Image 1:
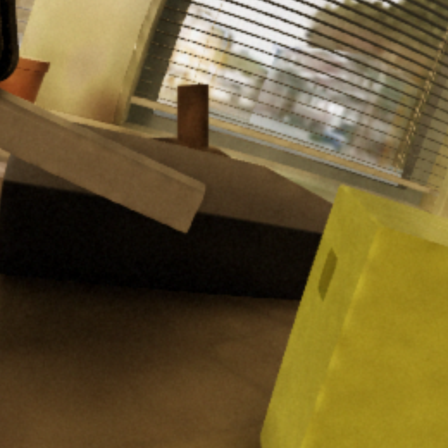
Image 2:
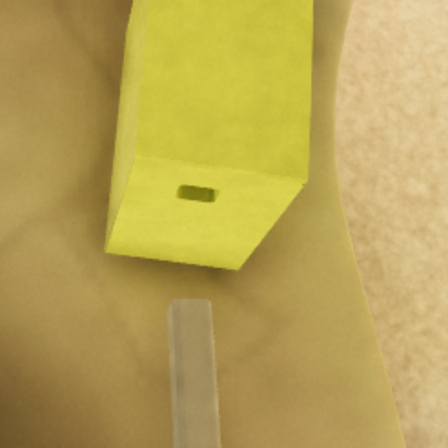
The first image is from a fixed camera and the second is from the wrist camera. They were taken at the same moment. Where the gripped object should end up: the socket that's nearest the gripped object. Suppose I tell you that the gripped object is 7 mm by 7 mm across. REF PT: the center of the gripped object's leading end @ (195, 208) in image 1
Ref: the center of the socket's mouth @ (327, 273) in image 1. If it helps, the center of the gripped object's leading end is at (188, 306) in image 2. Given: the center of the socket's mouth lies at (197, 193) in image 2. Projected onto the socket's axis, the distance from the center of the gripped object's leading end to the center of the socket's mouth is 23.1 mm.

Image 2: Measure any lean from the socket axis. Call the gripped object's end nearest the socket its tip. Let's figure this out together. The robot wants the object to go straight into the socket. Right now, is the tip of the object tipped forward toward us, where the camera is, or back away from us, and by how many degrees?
Back away from us, 9 degrees.
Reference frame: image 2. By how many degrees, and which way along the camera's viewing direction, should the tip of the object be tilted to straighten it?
9° toward the camera
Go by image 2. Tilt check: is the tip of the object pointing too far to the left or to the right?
left
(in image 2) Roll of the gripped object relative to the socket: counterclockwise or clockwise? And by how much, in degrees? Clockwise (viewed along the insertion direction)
Clockwise, 2°
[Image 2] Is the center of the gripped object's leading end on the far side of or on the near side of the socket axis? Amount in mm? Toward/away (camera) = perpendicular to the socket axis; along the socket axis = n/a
Near side, 4.5 mm
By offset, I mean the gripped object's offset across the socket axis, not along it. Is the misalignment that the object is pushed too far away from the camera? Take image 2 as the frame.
No
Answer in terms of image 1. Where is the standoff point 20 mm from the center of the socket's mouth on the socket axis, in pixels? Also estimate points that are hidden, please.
(207, 241)
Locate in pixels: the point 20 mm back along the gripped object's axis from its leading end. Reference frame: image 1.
(80, 155)
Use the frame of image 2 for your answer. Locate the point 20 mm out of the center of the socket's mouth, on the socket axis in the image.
(189, 296)
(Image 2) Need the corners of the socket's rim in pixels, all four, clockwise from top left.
(180, 183), (221, 189), (213, 203), (173, 198)
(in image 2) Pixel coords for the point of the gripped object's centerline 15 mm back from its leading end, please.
(193, 386)
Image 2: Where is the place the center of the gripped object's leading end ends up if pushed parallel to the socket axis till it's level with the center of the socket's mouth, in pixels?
(198, 185)
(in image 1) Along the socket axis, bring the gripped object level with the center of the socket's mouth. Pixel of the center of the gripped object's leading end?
(334, 247)
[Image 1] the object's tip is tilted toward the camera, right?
no
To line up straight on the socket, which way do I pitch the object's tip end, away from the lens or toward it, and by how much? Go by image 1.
Toward the lens, 9°
